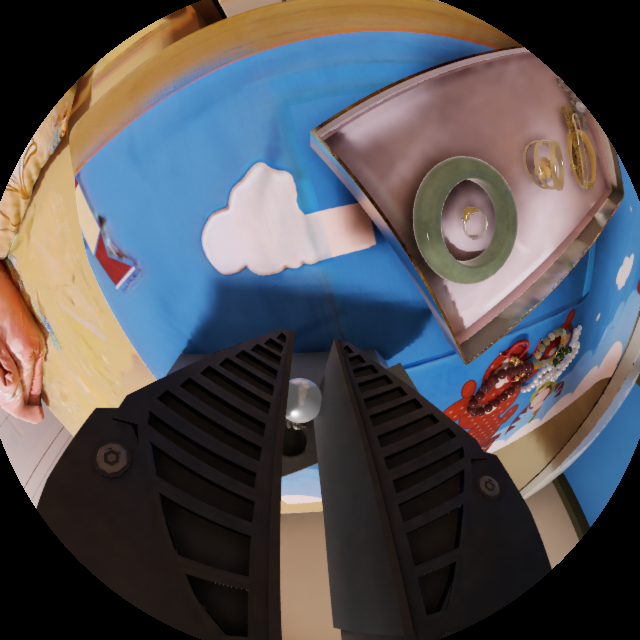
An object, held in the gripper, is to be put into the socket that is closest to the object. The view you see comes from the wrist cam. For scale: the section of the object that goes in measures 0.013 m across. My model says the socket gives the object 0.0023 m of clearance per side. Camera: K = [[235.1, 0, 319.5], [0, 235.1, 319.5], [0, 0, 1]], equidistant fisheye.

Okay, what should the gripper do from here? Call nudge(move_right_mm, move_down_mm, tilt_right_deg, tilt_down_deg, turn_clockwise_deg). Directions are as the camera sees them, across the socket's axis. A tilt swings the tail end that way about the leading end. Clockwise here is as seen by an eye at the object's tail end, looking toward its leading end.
nudge(-0.4, -0.3, -3, 20, 0)
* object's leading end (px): (294, 426)
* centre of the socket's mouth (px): (289, 437)
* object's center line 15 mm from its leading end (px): (299, 400)
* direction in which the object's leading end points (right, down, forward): [-0.19, 0.84, 0.50]
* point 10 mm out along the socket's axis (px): (291, 432)
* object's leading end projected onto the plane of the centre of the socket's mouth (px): (290, 438)
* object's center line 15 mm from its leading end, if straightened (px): (297, 415)
